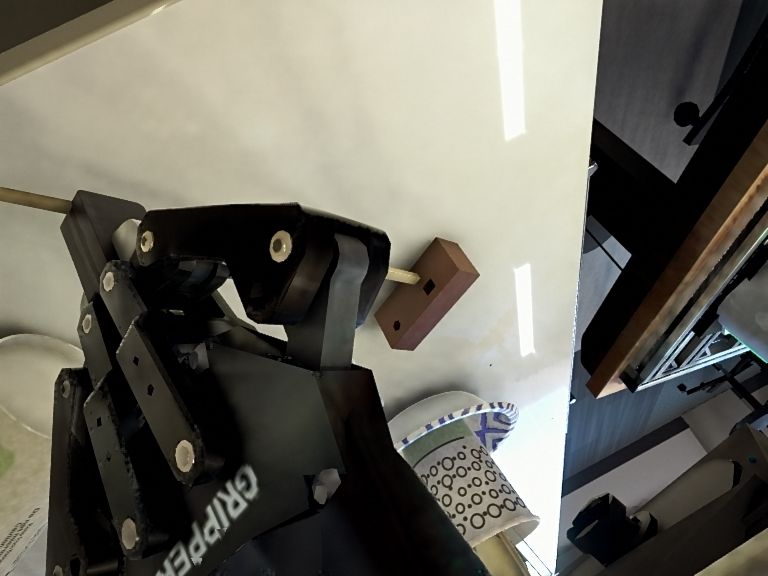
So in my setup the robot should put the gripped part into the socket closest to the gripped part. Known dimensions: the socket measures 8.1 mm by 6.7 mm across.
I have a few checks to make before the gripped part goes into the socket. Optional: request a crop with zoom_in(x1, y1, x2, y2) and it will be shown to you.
zoom_in(360, 220, 460, 320)
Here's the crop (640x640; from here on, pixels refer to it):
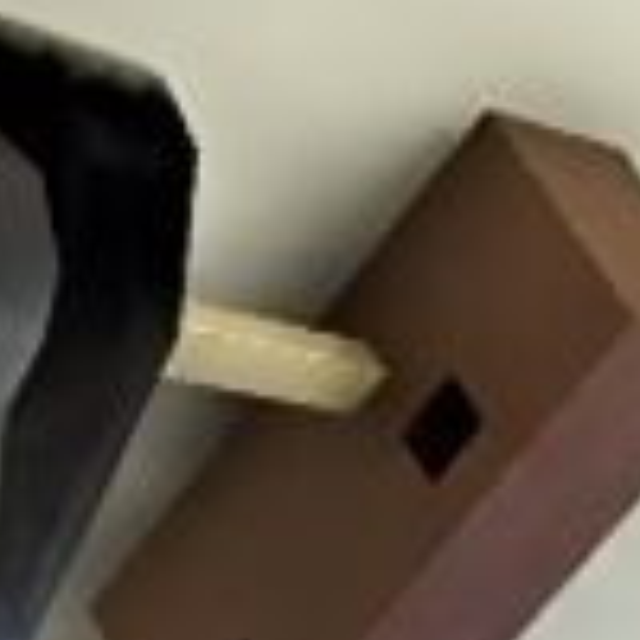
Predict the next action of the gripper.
Tilt the gripped part's back end 12 deg to the far side, pivoting on its leading end. Twist it 2 deg clockwise, as seen from its back end. Move the gripped part 3 mm toward the bottom of the picture and 10 mm to the near side. Then push it straight in.
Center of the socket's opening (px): (442, 429)
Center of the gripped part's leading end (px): (355, 377)
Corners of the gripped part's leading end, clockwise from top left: (361, 339), (387, 371), (349, 414), (323, 383)
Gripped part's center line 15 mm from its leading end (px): (260, 357)
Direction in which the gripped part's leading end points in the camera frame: [0.60, 0.10, 0.80]
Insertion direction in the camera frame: [0.74, 0.14, 0.66]
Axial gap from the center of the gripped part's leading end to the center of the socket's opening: 2 mm
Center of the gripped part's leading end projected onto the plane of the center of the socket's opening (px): (368, 380)
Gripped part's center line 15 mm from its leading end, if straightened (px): (235, 351)
